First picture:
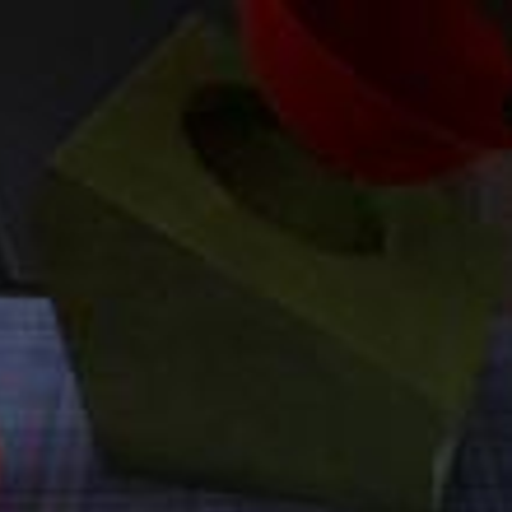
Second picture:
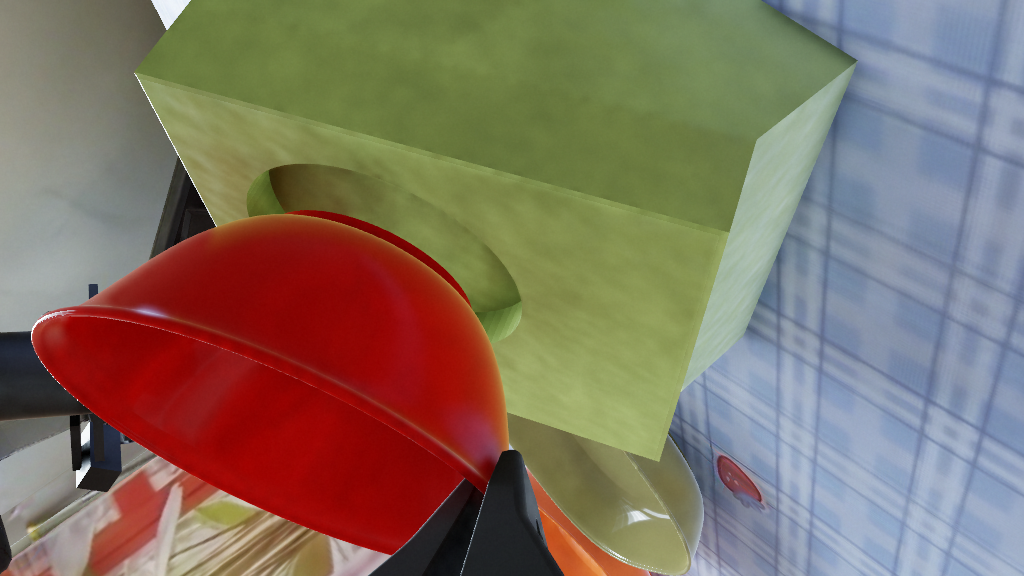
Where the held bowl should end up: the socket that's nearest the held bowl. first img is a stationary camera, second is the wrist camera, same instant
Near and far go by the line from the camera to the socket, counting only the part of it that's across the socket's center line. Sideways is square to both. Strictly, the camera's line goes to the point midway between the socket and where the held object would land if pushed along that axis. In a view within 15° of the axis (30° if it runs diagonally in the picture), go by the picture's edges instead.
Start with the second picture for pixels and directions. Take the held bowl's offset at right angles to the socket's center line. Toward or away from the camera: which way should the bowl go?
Away from the camera
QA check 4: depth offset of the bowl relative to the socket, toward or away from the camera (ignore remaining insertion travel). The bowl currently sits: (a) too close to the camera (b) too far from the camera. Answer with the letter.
a
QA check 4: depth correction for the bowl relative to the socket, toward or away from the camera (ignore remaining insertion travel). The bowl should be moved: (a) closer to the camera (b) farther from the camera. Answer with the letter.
b
